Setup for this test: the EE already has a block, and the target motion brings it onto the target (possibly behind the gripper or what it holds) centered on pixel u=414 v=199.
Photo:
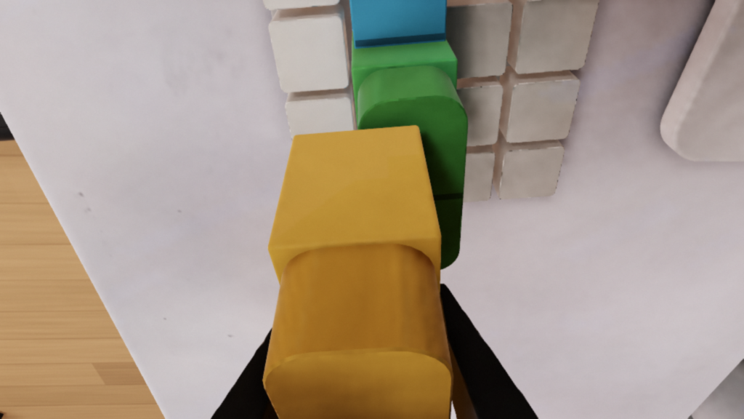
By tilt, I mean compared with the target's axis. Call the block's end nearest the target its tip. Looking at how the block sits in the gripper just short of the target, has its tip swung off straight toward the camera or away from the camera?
Its tip has swung 2° toward the camera.

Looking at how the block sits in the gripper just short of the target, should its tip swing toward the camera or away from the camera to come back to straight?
Its tip should swing 2° away from the camera.

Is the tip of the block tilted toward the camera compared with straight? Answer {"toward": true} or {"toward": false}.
{"toward": true}

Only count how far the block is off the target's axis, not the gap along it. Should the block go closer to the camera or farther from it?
Closer

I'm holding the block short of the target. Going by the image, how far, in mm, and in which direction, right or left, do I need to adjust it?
14 mm, right
